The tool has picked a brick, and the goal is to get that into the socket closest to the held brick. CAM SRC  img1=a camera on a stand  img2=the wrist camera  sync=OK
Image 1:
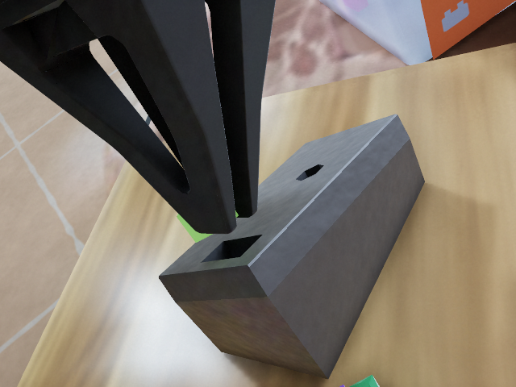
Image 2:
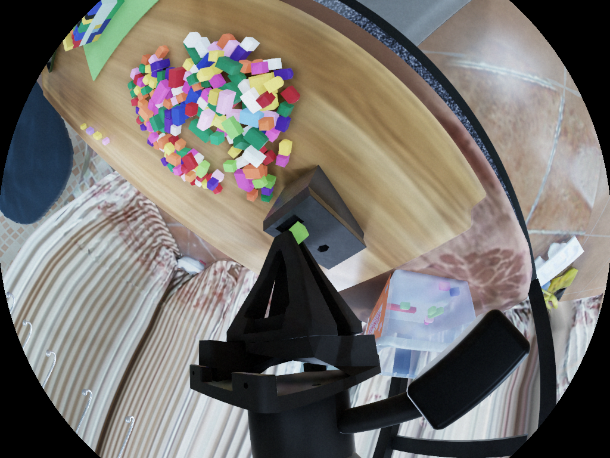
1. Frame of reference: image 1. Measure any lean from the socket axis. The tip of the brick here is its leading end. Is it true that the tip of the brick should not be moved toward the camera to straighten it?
Yes
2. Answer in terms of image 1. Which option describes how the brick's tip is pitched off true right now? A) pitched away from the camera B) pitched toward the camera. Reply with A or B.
B
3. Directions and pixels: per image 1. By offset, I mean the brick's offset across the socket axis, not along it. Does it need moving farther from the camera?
No.
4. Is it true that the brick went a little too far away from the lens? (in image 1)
Yes
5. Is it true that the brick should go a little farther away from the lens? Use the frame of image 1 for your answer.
No
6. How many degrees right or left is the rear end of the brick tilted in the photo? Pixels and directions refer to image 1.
4.0° left.
